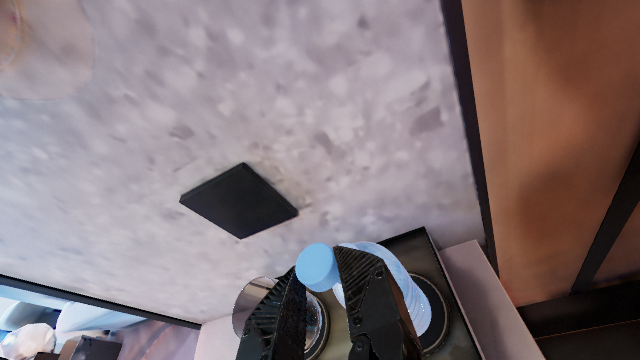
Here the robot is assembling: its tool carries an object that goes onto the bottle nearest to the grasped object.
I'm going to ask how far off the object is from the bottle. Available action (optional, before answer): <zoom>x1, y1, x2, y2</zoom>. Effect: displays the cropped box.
<zoom>270, 240, 370, 340</zoom>
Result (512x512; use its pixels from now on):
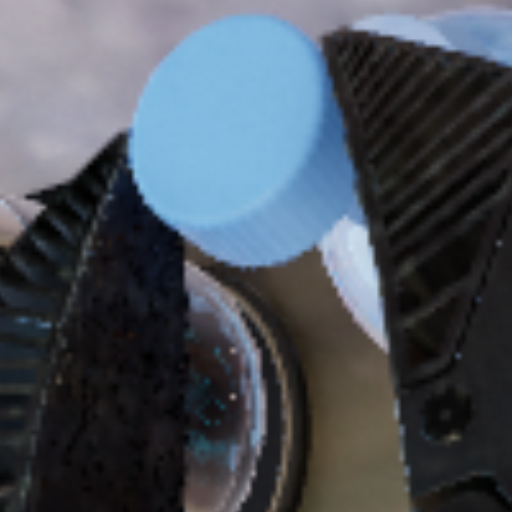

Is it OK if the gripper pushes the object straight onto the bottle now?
No. Swing the object's rear end 4° down in the image, pivoting on its leading end. Move the object 0.0152 m up in the image and 0.0051 m closer to the camera. Then guide it straight on.
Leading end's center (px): (270, 155)
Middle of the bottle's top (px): (378, 97)
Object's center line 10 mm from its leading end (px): (236, 125)
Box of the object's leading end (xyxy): [177, 54, 370, 267]
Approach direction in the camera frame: [0.50, 0.57, 0.65]
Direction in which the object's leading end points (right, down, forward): [0.47, 0.63, 0.62]
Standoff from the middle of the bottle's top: 0.0063 m
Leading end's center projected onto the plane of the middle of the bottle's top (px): (292, 170)
